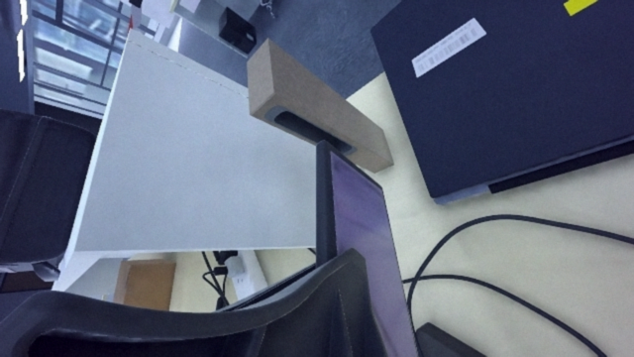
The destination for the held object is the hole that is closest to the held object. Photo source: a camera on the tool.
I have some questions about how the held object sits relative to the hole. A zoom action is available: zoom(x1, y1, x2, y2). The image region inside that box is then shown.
zoom(200, 60, 410, 270)
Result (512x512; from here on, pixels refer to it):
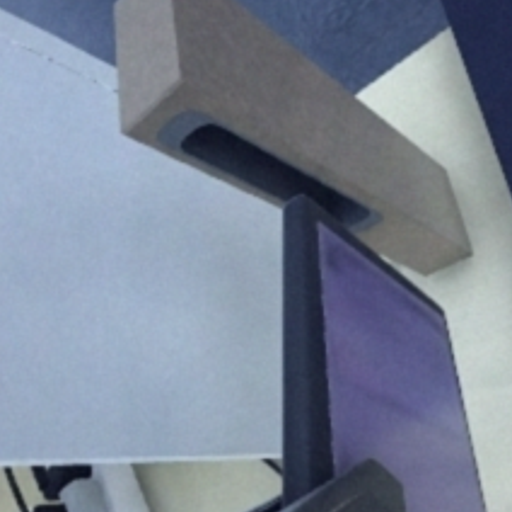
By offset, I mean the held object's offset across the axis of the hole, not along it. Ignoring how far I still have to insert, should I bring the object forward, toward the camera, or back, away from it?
I should bring it forward.
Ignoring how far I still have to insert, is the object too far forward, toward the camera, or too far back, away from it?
It's too far back.
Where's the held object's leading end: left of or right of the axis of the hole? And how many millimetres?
22.0 mm right
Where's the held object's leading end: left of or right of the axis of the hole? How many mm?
22.0 mm right
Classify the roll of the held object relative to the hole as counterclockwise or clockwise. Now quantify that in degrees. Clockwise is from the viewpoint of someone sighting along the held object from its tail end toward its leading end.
0 degrees
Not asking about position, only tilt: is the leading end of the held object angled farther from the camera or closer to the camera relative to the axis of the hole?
farther
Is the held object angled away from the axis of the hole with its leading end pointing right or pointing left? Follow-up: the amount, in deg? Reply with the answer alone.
6 degrees right
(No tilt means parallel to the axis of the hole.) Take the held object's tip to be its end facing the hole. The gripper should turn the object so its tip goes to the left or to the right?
So the tip goes to the left.
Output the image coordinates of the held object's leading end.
(371, 259)
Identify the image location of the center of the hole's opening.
(289, 184)
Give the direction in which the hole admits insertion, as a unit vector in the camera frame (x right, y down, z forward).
[-0.16, -0.90, 0.40]
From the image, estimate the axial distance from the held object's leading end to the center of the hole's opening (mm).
30.6
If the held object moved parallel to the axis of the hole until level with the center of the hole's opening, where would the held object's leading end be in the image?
(353, 183)
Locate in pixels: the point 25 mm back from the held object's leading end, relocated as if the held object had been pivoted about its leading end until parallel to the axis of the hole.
(388, 329)
